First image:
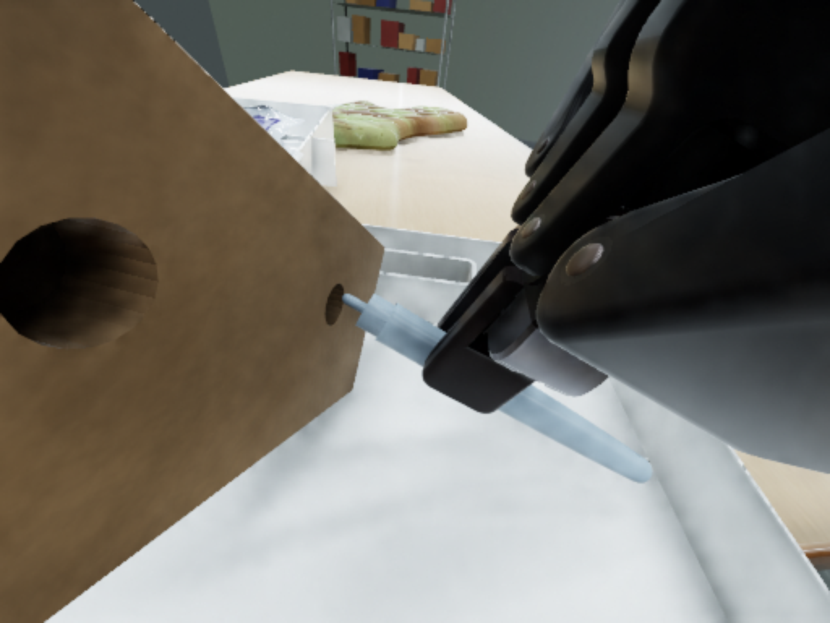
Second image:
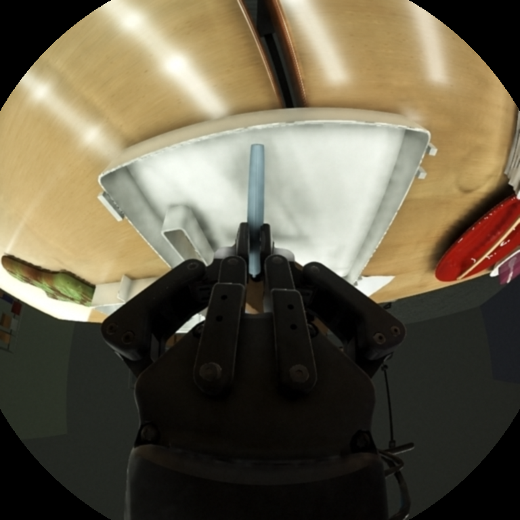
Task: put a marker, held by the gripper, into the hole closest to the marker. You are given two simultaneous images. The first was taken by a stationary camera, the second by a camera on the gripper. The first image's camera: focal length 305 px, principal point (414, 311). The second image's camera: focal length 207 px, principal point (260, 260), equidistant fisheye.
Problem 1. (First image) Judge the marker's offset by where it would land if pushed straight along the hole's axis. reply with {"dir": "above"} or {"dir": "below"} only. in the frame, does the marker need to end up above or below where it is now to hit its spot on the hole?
{"dir": "below"}

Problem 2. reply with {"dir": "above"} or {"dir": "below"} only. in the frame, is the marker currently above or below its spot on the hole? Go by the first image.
{"dir": "above"}

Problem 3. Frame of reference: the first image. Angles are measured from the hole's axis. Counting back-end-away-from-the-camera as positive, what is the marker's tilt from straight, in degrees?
14 degrees

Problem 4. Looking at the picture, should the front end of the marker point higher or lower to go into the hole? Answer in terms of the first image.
lower
